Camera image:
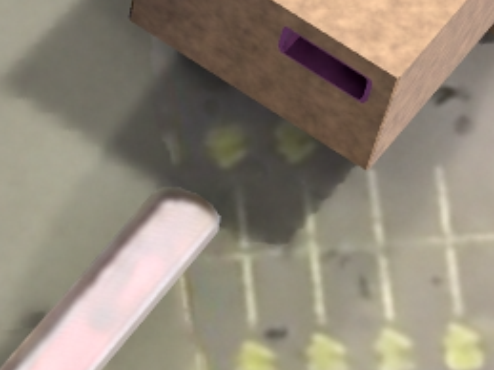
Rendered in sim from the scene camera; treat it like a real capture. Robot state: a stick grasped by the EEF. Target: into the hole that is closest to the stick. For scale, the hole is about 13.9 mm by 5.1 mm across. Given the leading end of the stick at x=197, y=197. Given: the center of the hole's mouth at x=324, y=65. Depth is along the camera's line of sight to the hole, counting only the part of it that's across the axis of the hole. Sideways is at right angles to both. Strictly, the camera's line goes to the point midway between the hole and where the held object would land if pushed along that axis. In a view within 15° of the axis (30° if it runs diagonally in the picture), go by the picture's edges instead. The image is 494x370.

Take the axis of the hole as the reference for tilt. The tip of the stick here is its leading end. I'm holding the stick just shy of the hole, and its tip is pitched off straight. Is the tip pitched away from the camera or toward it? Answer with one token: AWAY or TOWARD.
TOWARD
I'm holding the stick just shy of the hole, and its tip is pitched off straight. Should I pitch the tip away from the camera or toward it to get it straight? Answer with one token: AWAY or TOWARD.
AWAY
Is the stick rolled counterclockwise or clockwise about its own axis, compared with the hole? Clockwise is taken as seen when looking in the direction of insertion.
Counterclockwise
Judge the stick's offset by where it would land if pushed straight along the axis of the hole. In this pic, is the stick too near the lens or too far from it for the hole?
Too far
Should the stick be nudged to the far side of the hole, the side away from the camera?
No
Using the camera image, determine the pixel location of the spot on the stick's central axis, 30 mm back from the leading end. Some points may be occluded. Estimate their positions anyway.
x=75, y=340
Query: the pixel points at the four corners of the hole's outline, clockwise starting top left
x=288, y=29, x=368, y=79, x=361, y=101, x=281, y=51
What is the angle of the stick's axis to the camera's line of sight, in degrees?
58°
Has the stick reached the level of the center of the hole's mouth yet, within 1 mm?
No
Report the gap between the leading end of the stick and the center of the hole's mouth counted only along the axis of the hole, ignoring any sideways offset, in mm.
25.1 mm
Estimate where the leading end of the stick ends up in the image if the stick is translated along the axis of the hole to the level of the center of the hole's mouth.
x=292, y=92
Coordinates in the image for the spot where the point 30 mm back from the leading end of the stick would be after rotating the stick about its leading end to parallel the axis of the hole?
x=75, y=333
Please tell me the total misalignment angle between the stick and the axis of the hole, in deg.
3°
